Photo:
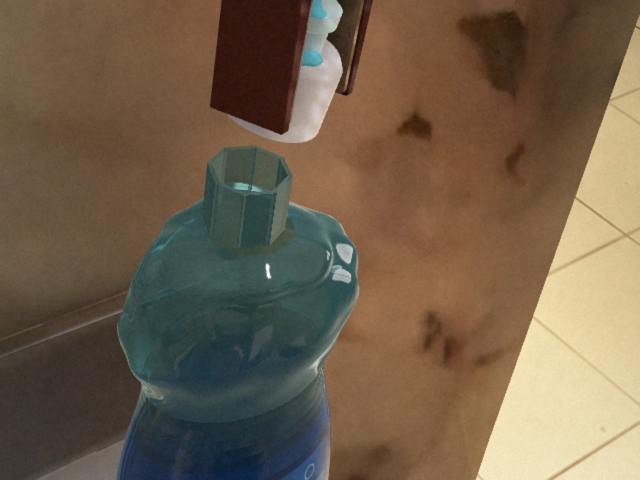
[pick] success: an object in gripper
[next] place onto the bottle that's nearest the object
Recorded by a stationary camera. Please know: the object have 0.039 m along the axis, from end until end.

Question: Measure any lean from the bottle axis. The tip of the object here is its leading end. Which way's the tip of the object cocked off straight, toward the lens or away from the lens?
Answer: Toward
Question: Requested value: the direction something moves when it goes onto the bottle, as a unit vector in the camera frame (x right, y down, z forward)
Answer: [-0.13, 0.76, 0.63]
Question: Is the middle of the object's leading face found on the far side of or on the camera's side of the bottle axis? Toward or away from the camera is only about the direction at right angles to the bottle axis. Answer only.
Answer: far side
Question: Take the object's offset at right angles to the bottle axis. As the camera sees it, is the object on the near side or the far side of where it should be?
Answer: the far side
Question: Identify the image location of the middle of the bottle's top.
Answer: x=250, y=169
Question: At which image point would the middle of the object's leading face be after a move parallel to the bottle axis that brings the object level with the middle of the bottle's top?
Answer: x=263, y=159
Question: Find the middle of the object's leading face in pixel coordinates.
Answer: x=269, y=111
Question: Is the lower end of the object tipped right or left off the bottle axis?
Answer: left
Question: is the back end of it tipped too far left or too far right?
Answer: right
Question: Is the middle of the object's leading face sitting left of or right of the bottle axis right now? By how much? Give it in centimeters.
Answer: 0.35 cm right
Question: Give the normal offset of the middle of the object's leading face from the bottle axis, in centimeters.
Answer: 0.68
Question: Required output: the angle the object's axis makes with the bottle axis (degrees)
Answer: 13
